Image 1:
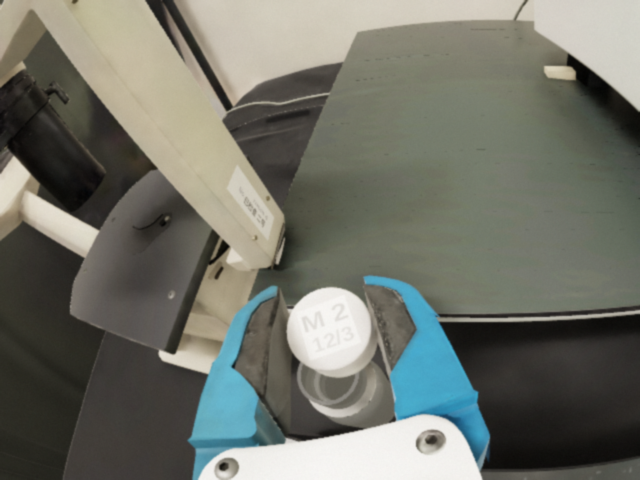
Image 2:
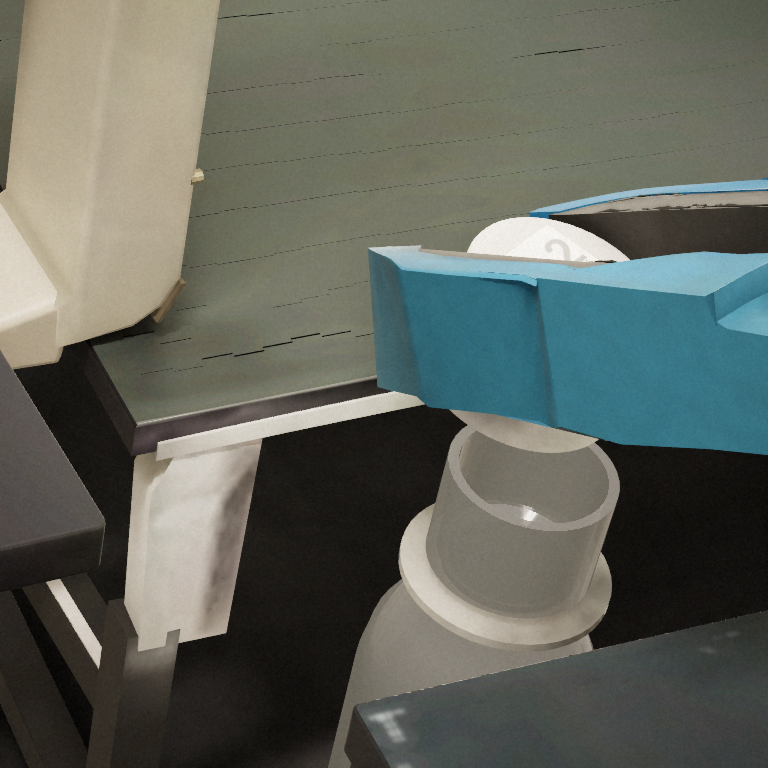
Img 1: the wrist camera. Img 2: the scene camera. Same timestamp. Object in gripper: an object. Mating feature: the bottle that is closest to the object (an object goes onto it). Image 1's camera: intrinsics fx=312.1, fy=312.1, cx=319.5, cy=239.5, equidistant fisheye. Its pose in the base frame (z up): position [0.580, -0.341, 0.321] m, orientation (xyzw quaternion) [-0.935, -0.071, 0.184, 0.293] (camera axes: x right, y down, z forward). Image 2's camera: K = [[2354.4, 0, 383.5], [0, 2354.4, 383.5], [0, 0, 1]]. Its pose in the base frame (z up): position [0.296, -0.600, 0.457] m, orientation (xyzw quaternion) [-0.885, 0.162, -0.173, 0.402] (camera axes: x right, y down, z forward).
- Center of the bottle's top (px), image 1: (327, 373)
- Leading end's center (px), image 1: (338, 339)
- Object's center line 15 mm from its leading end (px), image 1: (332, 333)
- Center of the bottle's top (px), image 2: (534, 470)
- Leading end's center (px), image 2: (518, 379)
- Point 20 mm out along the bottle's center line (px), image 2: (556, 394)
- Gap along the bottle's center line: 8.1 mm
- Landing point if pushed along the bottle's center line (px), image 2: (510, 409)
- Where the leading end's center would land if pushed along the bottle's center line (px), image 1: (342, 343)
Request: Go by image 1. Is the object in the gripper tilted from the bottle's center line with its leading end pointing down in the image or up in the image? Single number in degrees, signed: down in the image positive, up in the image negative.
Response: -7
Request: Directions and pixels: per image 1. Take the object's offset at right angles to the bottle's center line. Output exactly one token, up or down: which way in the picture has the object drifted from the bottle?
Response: up
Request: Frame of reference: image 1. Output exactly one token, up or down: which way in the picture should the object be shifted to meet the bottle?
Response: down
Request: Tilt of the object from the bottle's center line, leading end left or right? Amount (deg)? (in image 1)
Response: 3 degrees left
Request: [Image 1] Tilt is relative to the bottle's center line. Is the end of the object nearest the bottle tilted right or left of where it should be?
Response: left
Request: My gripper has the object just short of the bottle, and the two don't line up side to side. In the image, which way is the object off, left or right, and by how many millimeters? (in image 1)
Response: Right, 8.8 mm
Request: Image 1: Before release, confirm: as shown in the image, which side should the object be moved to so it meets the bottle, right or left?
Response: Left
